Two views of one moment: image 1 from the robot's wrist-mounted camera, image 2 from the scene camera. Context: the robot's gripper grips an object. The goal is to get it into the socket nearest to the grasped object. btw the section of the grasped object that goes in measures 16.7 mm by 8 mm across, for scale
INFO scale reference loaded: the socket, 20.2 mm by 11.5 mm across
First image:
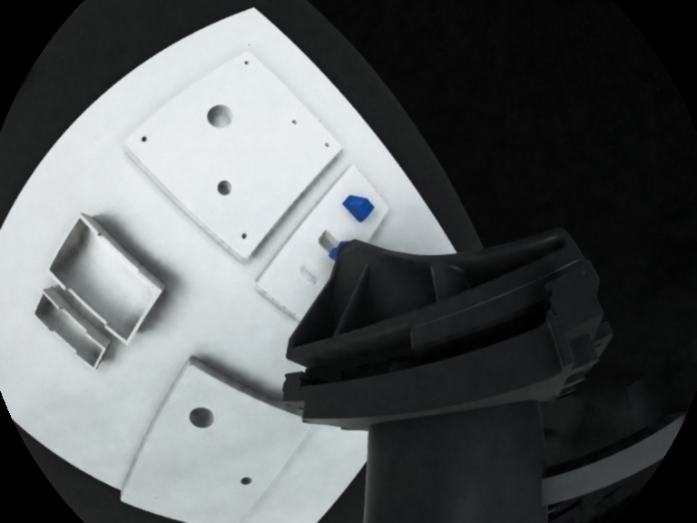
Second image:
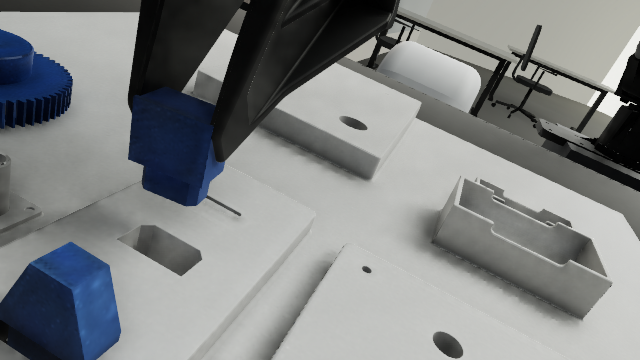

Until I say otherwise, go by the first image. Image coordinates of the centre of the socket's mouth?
x=331, y=244

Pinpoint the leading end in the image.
x=339, y=257

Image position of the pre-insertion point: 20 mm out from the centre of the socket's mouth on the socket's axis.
x=347, y=243

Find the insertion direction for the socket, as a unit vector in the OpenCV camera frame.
[-0.58, -0.03, 0.82]

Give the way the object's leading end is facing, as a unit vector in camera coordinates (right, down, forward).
[-0.63, -0.03, 0.78]

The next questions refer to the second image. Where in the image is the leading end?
x=172, y=191

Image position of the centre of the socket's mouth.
x=163, y=246

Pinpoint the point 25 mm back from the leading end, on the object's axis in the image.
x=185, y=107

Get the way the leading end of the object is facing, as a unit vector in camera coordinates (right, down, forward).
[-0.28, 0.84, 0.47]

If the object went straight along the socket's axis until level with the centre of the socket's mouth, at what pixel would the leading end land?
x=164, y=225

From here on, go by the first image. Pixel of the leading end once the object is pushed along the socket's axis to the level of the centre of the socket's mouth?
x=330, y=257

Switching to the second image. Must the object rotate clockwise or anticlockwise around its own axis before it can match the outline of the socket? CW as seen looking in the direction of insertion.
Clockwise

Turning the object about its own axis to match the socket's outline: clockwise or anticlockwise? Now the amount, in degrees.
Clockwise, 5 degrees

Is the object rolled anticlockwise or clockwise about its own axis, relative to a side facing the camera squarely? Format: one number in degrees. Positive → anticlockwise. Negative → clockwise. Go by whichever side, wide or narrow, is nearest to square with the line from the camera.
-27

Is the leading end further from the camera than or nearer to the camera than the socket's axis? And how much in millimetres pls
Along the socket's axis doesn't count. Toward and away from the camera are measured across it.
Further, 9.3 mm

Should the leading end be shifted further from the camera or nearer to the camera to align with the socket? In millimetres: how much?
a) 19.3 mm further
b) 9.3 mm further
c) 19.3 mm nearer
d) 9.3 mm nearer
d

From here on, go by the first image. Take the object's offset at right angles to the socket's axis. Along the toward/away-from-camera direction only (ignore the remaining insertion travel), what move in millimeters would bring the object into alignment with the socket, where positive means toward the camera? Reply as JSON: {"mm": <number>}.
{"mm": -0.6}

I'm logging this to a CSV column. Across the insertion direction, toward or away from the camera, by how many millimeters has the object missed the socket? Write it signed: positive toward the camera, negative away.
0.6
